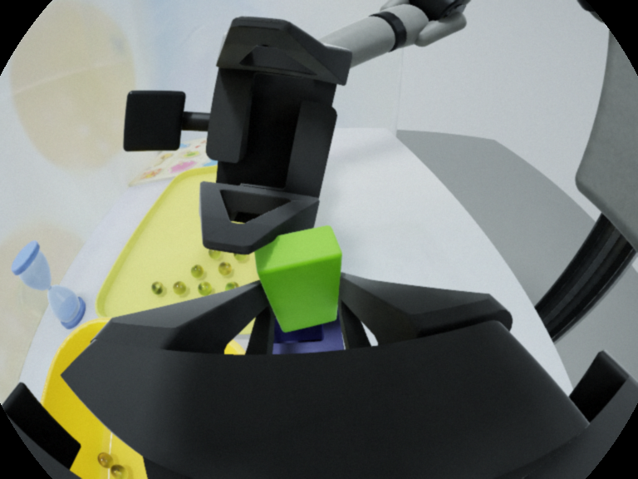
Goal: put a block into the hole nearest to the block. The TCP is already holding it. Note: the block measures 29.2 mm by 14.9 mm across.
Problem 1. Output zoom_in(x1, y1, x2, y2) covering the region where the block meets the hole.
zoom_in(190, 170, 370, 350)
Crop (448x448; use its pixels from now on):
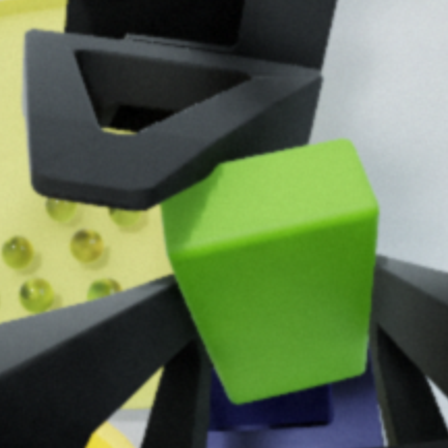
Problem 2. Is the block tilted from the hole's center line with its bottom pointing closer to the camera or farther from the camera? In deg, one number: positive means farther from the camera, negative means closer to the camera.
7
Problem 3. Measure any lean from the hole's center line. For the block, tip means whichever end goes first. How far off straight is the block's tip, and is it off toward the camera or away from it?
7°, away from the camera
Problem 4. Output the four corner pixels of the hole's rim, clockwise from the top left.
(194, 367), (328, 360), (334, 425), (191, 432)
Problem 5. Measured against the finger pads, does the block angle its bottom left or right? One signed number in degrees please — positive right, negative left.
0
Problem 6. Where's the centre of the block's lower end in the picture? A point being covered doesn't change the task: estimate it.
(291, 361)
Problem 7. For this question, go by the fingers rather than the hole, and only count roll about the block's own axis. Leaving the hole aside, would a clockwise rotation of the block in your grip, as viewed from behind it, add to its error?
No
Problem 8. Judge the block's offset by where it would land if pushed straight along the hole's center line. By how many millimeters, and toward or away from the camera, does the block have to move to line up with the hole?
2.2 mm toward the camera.
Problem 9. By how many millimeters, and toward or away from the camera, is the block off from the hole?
2.2 mm away from the camera.
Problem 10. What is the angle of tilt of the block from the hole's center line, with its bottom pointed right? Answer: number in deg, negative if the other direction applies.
2
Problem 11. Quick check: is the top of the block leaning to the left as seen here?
Yes.
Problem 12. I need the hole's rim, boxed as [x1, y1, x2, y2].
[191, 360, 334, 432]
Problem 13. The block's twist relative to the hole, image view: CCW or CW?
CCW
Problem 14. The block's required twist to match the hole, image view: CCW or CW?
CW
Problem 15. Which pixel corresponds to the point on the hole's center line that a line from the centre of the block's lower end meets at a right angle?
(257, 375)
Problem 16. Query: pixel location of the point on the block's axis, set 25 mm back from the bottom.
(282, 307)
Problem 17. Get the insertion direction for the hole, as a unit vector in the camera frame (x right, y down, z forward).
[0.02, 0.74, 0.67]
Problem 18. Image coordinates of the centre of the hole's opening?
(261, 396)
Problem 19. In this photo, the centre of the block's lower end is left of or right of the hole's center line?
Right
